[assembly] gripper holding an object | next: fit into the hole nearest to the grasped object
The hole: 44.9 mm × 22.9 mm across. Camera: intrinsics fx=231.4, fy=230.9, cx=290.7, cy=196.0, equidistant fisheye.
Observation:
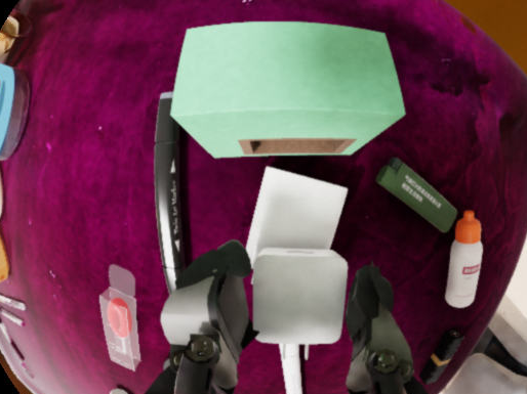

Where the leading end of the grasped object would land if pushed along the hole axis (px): (296,147)
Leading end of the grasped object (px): (300,252)

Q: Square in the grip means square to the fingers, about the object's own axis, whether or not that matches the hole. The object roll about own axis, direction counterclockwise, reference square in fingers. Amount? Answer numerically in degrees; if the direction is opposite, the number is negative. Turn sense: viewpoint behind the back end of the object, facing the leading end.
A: -2

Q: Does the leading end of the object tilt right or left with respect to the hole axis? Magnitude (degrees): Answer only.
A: 5° right

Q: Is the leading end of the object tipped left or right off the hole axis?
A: Right
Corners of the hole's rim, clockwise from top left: (249,141), (345,140), (333,152), (253,153)
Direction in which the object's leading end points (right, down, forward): [0.04, -1.00, 0.07]
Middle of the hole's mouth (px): (296,146)

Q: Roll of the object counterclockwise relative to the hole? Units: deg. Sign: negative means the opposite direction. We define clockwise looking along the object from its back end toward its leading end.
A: +4
